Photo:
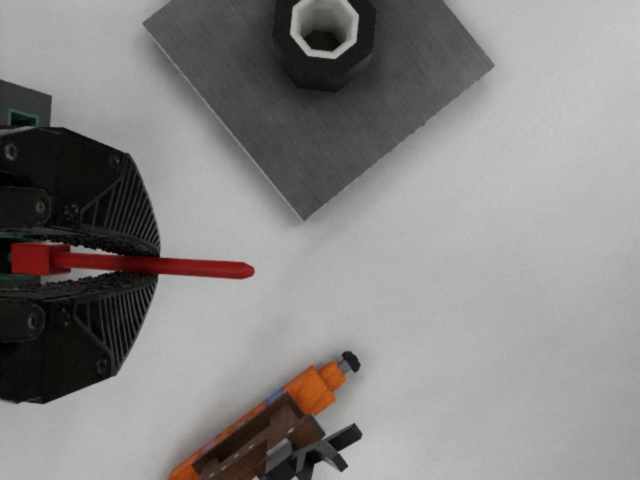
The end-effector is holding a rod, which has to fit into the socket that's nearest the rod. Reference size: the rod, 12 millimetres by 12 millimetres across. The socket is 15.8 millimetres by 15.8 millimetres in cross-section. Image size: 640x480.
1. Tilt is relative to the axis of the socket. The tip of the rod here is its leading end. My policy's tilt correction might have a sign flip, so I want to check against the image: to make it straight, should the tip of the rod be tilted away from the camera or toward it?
The tip should be tilted away from the camera.
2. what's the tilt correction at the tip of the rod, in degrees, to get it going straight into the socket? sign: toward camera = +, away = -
-5.5°
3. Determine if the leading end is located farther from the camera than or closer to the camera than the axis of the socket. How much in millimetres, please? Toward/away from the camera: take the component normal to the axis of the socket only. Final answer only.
Closer, 4.7 mm
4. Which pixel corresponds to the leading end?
(11, 256)
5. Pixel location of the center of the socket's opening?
(15, 257)
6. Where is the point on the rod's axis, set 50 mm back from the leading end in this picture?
(105, 262)
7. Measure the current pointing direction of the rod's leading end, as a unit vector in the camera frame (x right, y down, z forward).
[-0.93, -0.03, 0.38]
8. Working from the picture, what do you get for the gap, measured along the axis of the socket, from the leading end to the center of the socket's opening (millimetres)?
4.6 mm
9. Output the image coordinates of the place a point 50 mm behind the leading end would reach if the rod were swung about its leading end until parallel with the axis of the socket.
(95, 262)
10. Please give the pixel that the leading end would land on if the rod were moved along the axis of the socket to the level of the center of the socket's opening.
(4, 256)
